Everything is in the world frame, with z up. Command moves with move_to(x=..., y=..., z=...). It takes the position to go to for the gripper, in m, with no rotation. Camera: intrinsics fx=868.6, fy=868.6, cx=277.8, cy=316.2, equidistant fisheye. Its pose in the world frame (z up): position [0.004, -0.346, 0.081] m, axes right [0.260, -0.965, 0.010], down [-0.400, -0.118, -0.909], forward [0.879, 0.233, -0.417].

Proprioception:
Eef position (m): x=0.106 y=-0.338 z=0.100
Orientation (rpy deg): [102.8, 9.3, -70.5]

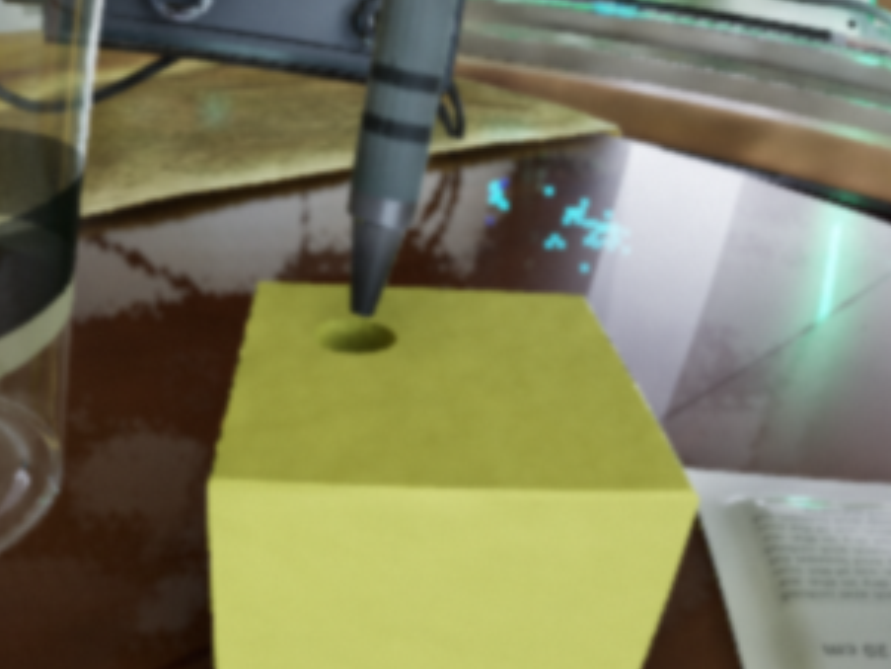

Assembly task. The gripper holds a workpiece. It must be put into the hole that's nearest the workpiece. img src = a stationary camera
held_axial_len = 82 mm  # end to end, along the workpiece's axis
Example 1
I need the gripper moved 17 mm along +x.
move_to(x=0.123, y=-0.338, z=0.100)
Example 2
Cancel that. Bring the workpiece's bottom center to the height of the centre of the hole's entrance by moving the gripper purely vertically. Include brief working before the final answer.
Now at x=0.106 y=-0.338 z=0.100
Move by x=0.000 y=0.000 z=-0.001
x: 0.106 + 0.000 = 0.106
y: -0.338 + 0.000 = -0.338
z: 0.100 - 0.001 = 0.099
=> move_to(x=0.106, y=-0.338, z=0.099)
